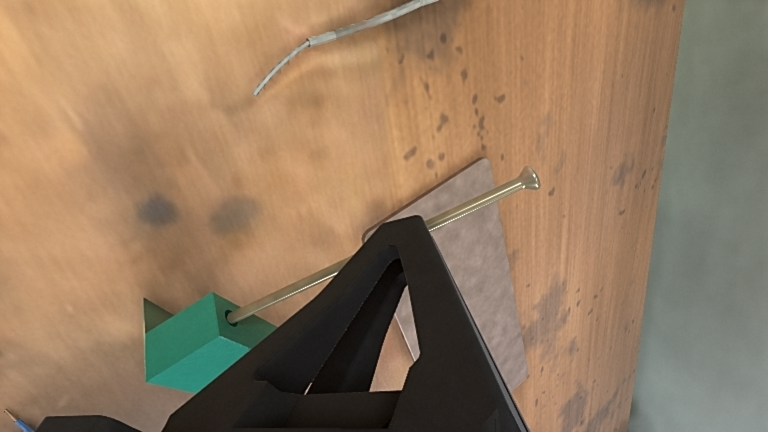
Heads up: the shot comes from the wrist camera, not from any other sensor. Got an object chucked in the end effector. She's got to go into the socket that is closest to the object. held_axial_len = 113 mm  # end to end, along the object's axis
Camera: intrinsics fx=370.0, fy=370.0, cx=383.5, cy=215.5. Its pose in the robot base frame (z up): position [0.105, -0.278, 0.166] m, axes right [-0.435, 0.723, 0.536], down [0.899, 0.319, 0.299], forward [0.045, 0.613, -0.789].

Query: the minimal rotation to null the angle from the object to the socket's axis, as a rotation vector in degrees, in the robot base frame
[-5, -10, 0]
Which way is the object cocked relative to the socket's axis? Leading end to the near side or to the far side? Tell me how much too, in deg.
Far side, 10°
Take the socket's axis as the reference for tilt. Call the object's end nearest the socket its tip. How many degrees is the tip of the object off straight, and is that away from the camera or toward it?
10°, away from the camera
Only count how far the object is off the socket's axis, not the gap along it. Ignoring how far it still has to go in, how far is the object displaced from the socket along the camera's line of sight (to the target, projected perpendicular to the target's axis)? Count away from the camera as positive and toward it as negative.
-1.9 mm
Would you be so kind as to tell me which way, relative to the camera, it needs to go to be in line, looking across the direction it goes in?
Away from the camera
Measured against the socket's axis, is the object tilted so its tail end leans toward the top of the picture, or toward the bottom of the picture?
Down
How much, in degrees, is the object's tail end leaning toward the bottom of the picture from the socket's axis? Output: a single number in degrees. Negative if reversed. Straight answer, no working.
6
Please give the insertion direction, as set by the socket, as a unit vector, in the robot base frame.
[0.85, -0.44, -0.30]
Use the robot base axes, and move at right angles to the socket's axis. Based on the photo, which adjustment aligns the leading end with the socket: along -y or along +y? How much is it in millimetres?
+y, 1.2 mm
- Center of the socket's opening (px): (231, 318)
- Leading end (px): (230, 318)
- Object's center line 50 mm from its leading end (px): (352, 261)
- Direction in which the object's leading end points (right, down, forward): [-0.89, 0.43, 0.17]
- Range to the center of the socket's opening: 14.9 cm
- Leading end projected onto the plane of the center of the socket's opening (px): (229, 319)
